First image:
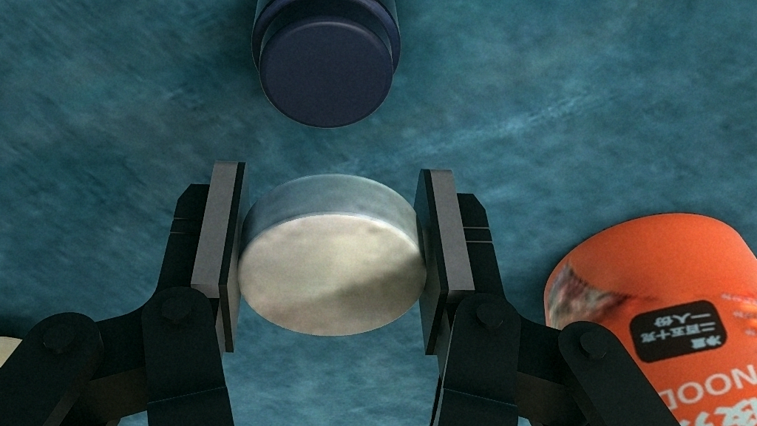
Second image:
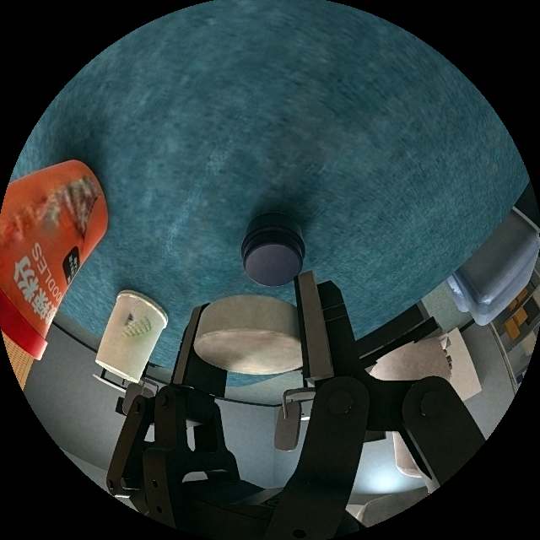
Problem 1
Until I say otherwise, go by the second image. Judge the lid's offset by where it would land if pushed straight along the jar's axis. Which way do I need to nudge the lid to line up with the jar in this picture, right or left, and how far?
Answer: Right, 7.2 mm
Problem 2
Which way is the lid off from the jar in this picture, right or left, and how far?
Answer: Left, 7.2 mm
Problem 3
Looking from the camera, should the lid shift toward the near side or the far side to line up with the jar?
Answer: Far side
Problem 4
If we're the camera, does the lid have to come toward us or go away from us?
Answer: away from us
